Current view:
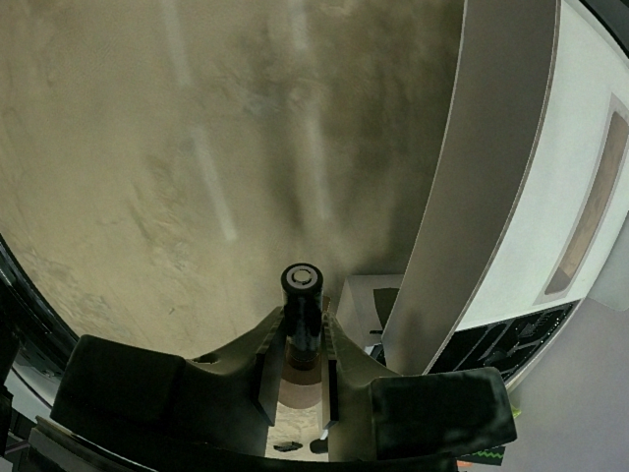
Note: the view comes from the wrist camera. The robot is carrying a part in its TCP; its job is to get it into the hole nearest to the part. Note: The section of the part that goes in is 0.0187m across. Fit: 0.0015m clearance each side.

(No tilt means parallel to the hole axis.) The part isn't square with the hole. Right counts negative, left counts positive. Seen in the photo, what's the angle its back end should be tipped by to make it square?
-5°
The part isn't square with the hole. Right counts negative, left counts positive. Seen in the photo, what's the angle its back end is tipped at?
5°
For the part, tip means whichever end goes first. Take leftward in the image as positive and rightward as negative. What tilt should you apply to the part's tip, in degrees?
5°
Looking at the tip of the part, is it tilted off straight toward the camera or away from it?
Away
